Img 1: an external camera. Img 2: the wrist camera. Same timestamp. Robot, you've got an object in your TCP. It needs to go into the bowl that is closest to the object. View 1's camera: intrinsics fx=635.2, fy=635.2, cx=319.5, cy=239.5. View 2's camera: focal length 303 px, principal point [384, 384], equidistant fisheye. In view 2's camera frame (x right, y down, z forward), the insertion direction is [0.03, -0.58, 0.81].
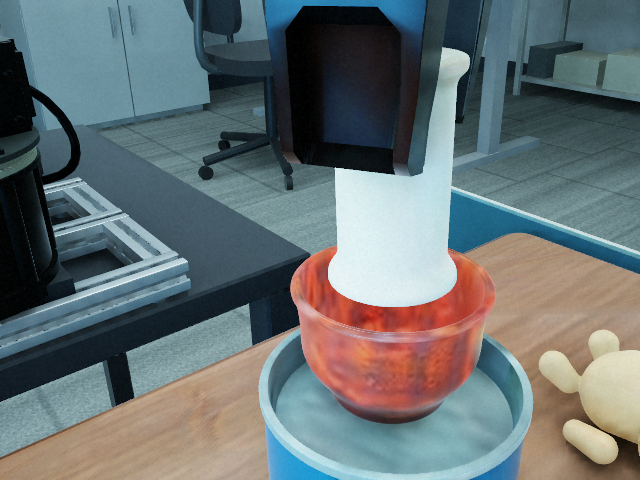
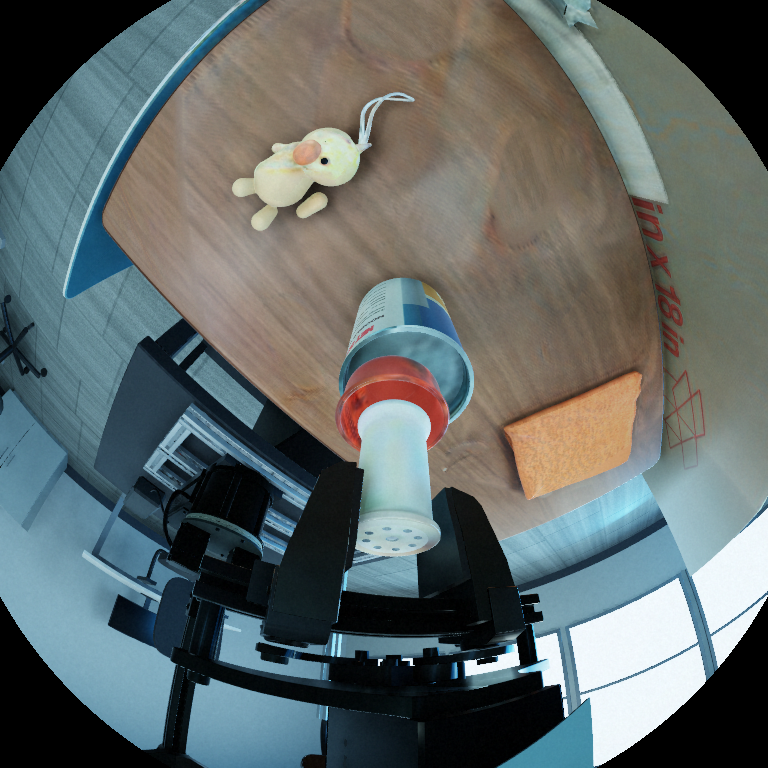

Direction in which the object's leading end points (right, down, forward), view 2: [0.04, -0.60, 0.80]
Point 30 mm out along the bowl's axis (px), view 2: [391, 484]
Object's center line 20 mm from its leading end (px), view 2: [393, 466]
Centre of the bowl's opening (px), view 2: [392, 423]
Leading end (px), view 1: [391, 274]
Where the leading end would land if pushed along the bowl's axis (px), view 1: [391, 281]
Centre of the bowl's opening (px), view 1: [391, 279]
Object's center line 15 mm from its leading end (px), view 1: [392, 214]
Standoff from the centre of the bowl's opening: 1.8 mm
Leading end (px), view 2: [394, 426]
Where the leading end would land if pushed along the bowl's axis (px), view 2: [394, 423]
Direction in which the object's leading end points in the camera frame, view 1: [0.04, 0.91, 0.42]
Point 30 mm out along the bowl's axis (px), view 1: [395, 156]
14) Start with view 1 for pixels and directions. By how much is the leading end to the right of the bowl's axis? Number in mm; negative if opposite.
0.0
